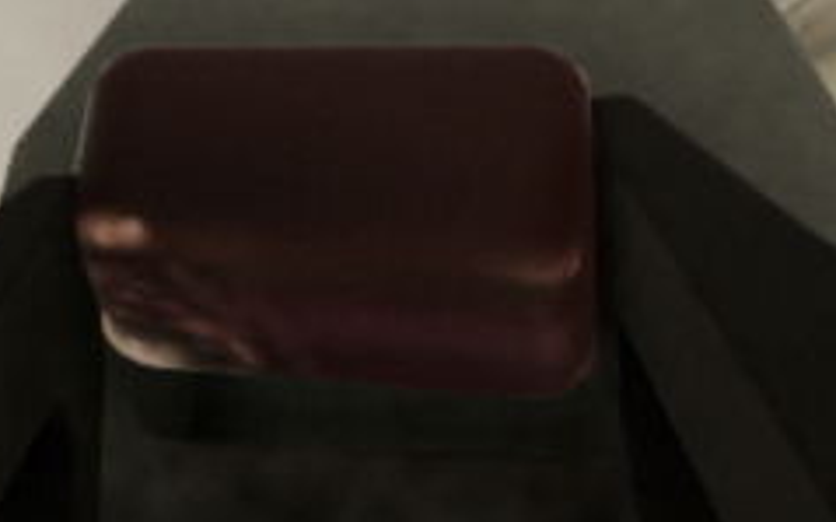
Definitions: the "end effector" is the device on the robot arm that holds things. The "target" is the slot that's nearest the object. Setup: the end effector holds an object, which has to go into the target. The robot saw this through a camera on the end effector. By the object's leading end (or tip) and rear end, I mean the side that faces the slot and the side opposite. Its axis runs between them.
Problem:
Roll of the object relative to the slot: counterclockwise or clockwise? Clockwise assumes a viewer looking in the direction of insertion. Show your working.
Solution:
Across its leading end, its midline runs from [135, 279] to [590, 303]
Matched to the slot, that would run from [133, 288] to [590, 293]
So it's rolled about 2° clockwise
Final answer: Clockwise
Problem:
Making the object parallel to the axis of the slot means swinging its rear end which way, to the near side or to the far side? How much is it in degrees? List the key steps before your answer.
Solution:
Leading end at [355, 291]
20 mm back along its center line: [292, 158]
If it were straight, that would be at [290, 107]
The difference has a component of 44.7 px to the near side
At about 12.85 px/mm, that's 44.7 / 12.85 = 3.5 mm
Its rear end leans asin(3.5 / 20) = 10° that way, so its leading end points to the far side
Final answer: Far side, 10°
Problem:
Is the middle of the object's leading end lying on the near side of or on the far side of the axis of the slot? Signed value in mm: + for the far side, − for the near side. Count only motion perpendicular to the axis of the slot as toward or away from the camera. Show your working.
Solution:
Leading end at [355, 291], slot at [381, 344]
Gap along the axis ≈ 3.8 mm
Pushed straight in, it lands at [366, 321]
Its miss has a component of 26.4 px to the far side
Scale that way ≈ 12.43 px/mm
Offset = 26.4 / 12.43 = 2.1 mm
Final answer: 2.1
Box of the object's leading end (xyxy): [116, 184, 597, 409]
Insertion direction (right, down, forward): [0.24, 0.67, 0.70]
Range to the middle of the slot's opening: 15.3 cm
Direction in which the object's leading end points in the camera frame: [0.24, 0.53, 0.81]
